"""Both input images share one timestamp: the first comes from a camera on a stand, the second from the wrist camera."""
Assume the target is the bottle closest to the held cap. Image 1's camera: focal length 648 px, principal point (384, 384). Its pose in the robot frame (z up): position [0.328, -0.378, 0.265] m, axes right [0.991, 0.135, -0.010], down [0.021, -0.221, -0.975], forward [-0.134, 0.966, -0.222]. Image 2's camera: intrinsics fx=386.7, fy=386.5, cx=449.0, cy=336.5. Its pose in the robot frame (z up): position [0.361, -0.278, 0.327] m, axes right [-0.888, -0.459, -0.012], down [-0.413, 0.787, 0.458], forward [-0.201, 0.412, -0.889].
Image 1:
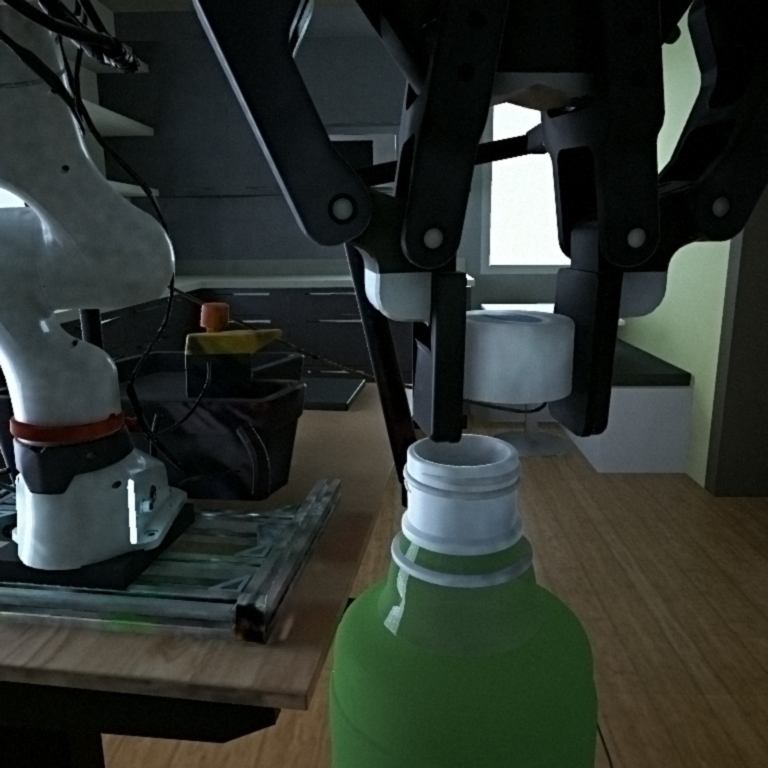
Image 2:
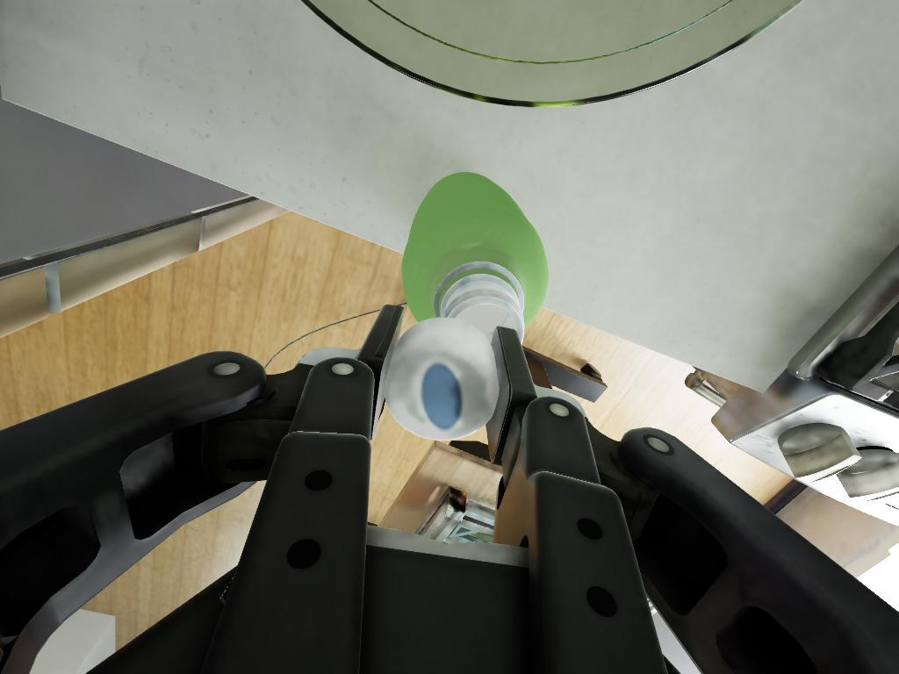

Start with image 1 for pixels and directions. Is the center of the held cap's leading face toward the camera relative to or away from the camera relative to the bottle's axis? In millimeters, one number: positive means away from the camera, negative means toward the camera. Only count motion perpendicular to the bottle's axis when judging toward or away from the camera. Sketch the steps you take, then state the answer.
Image 1: leading end at (506, 387), bottle at (462, 449)
Image 2: leading end at (443, 364), bottle at (484, 336)
Let g be the gap along the axis, d the offset away from image 1's camera, and s the offset to the right in image 1
s ≈ 9.9 mm
In image 1 it looks 15.0 mm out along the axis: 0.95 g + 0.32 d - 0.01 s = 15.0
In image 2 it looks -12.8 mm across the axis (right is positive): -0.62 d - 0.78 s = -12.8
Solving: g = 13.1 mm, d = 8.2 mm
=> 8.2
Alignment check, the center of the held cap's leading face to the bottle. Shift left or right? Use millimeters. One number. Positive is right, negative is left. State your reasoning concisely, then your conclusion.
Leading end at (506, 387), bottle at (462, 449)
Gap along the axis ≈ 13.2 mm
Pushed straight on, it lands at (504, 440)
Its miss has a component of 42.1 px right
Scale that way ≈ 4.24 px/mm
Offset = 42.1 / 4.24 = 9.9 mm
=> -9.9
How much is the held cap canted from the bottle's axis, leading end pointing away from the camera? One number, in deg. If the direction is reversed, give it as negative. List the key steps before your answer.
If it were straight, the held cap would be seen about 77° from end-on
It's seen about 76° from end-on
Its back end leans 77 - 76 = 1° toward the camera, so its leading end points away from the camera
=> 1
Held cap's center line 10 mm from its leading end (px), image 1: (508, 346)
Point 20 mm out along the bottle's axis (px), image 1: (463, 365)
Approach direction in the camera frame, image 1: [0.01, 0.97, 0.22]
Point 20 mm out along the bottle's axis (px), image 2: (488, 369)
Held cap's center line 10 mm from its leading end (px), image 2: (442, 382)
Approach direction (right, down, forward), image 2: [0.01, -0.46, 0.89]
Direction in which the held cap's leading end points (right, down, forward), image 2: [0.02, -0.44, 0.90]
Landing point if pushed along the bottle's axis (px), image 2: (444, 342)
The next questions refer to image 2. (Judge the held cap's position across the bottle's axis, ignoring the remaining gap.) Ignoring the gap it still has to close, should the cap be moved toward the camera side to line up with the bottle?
Yes
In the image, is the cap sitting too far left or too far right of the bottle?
Left
